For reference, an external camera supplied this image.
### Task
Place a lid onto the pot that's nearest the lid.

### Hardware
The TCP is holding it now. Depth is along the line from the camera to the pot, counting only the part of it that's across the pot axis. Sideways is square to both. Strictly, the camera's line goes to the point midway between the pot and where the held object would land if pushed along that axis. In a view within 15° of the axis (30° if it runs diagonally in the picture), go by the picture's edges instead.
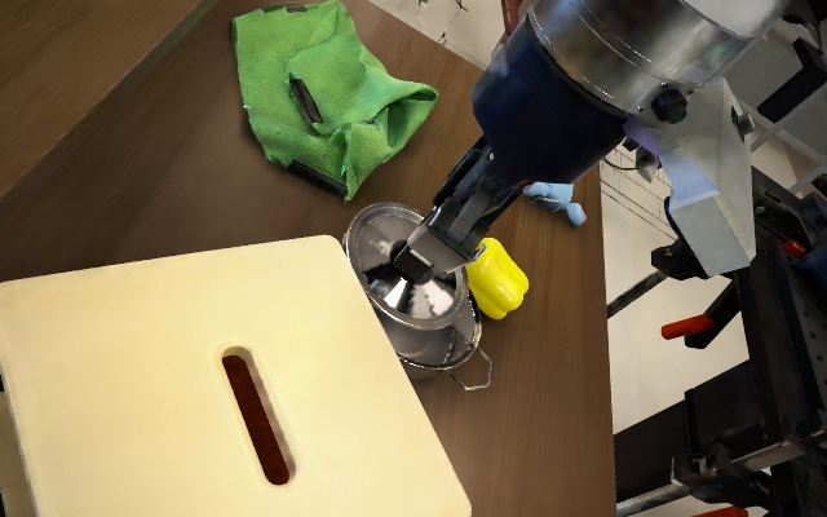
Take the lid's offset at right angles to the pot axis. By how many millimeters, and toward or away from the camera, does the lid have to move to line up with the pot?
5 mm toward the camera.
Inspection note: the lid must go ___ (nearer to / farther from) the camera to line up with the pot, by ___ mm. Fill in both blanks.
Nearer to, 5 mm
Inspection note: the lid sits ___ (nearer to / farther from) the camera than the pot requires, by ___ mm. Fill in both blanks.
Farther from, 5 mm
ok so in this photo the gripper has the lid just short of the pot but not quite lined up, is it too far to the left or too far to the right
too far to the left
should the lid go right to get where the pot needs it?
yes
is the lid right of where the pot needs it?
no
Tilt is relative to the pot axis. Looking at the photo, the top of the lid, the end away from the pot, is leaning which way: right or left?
right
